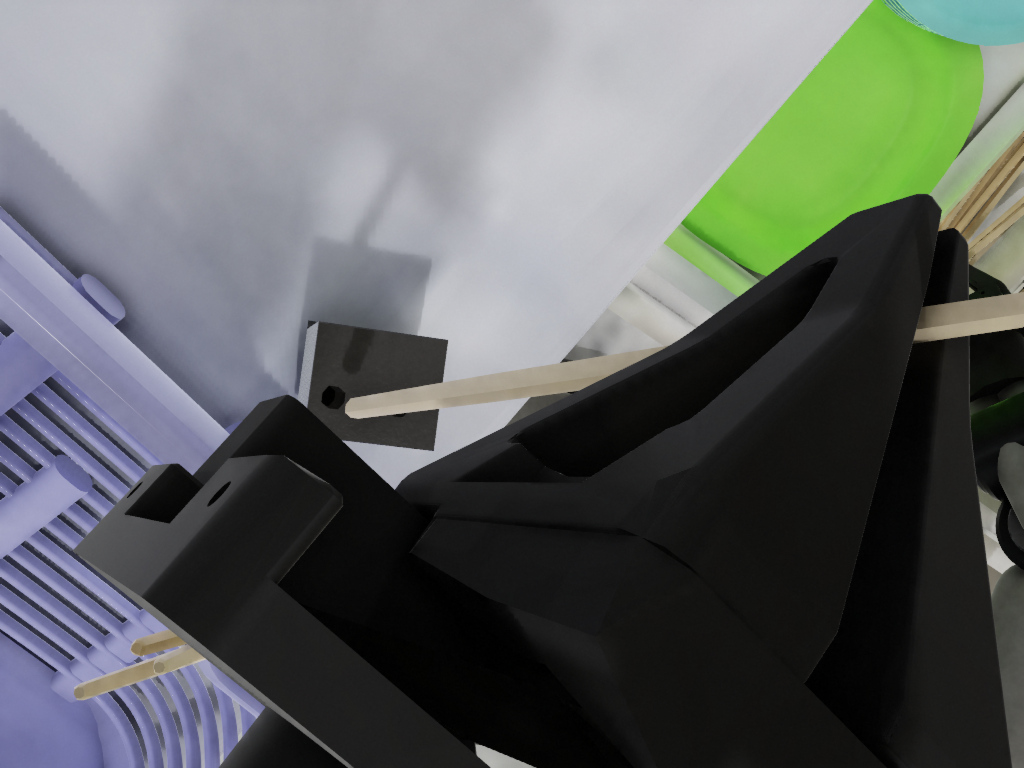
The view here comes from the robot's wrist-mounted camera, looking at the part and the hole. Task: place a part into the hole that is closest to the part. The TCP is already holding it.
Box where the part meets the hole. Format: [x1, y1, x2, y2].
[290, 380, 390, 480]
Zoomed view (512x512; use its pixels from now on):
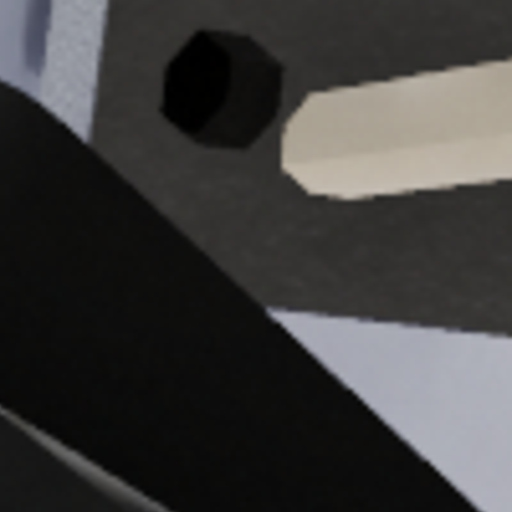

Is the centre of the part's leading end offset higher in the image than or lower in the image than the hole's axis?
Lower

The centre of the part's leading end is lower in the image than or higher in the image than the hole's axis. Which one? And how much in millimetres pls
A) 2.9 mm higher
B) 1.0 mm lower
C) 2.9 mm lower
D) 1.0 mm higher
C

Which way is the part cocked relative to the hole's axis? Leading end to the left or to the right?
Left

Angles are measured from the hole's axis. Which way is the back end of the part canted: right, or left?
It's canted right.

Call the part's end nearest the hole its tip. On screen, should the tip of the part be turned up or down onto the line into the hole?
up

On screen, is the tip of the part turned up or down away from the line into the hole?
down

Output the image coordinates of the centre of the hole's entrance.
(222,90)

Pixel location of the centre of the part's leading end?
(324,147)

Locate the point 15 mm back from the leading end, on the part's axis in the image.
(415,133)

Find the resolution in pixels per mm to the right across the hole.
16.5

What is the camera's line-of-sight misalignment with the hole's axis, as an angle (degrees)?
5.0

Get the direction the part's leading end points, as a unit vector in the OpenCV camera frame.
[-0.47, 0.07, 0.88]

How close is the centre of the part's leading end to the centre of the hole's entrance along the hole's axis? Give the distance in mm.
Unclear when looking along the axis: about 0 to 30 mm. A look from the side would help.

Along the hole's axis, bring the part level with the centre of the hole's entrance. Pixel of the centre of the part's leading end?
(291,136)

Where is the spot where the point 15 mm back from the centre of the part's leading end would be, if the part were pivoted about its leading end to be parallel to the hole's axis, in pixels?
(353,156)

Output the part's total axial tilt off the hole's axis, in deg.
14.1
